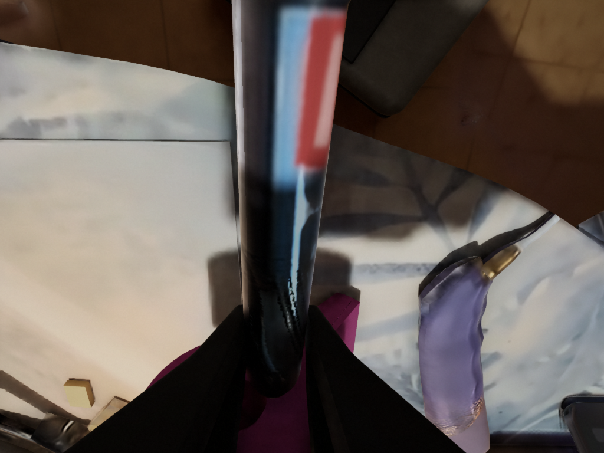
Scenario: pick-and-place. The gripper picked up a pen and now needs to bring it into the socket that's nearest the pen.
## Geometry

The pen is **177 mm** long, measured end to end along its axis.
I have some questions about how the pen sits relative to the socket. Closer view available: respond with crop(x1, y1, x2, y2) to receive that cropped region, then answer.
crop(70, 103, 420, 453)
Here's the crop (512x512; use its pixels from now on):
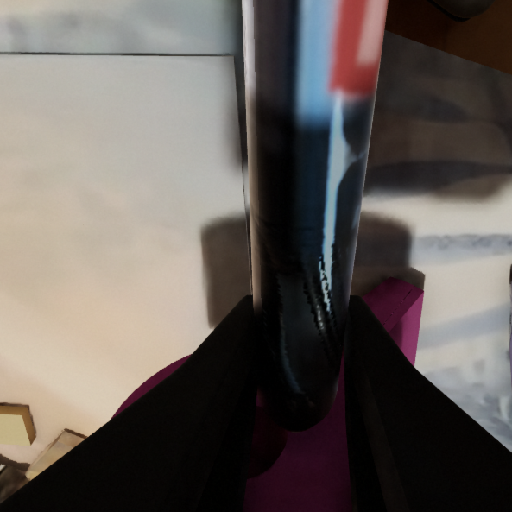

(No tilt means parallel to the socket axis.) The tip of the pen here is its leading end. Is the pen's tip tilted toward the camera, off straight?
No.

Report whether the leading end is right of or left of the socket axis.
Right
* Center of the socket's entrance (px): x=245, y=439
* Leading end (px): x=295, y=402
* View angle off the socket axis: 39°
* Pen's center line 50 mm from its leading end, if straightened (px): x=296, y=208
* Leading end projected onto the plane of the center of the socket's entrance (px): x=295, y=438
